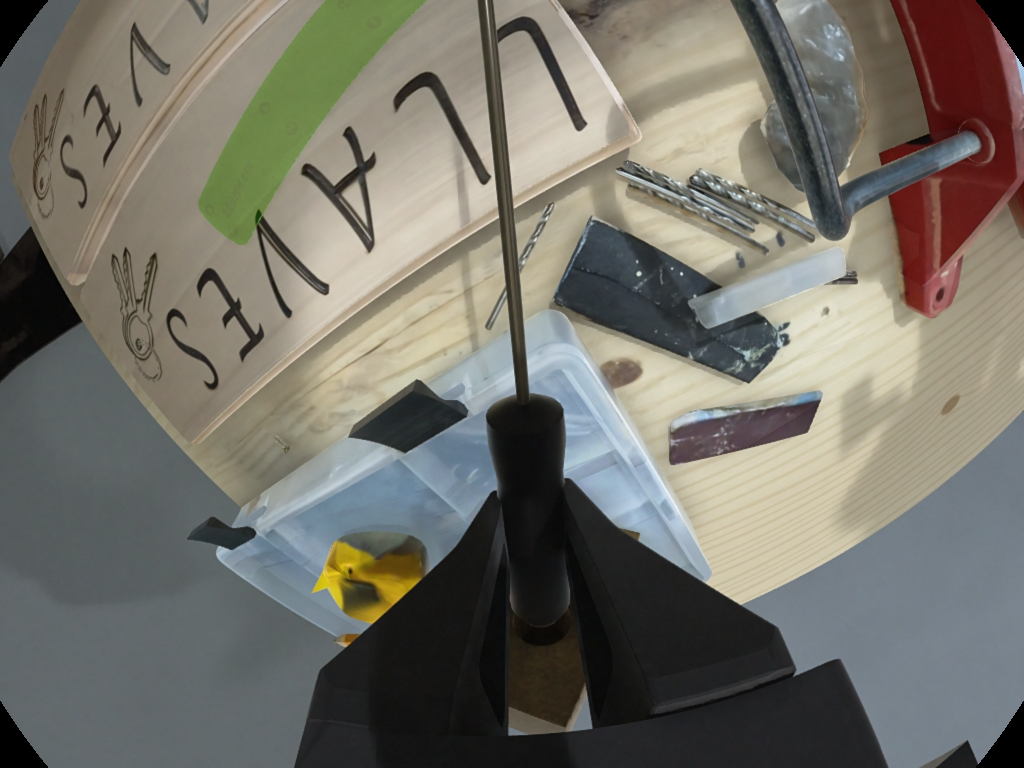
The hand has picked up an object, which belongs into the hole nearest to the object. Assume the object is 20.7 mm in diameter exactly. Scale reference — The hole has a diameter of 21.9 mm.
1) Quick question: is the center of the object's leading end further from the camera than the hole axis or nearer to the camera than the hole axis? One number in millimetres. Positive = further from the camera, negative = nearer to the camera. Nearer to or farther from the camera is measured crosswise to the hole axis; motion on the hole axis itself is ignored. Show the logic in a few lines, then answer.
Leading end at (541, 611), hole at (541, 619)
Gap along the axis ≈ 4.2 mm
Pushed straight in, it lands at (541, 616)
Its miss has a component of 3.7 px further from the camera
Scale that way ≈ 2.29 px/mm
Offset = 3.7 / 2.29 = 1.6 mm
=> +1.6
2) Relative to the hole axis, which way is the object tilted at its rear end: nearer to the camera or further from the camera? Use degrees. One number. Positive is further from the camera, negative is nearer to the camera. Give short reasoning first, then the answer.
Leading end at (541, 611)
50 mm back along its center line: (533, 523)
If it were straight, that would be at (534, 530)
The difference has a component of 7.8 px further from the camera
At about 2.75 px/mm, that's 7.8 / 2.75 = 2.8 mm
Its rear end leans asin(2.8 / 50) = 3° that way, so its leading end points nearer to the camera
=> +3
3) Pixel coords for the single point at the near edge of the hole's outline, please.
(543, 646)
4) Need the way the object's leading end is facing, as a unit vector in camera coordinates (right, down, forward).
[0.09, 0.88, 0.47]
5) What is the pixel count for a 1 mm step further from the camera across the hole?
2.3
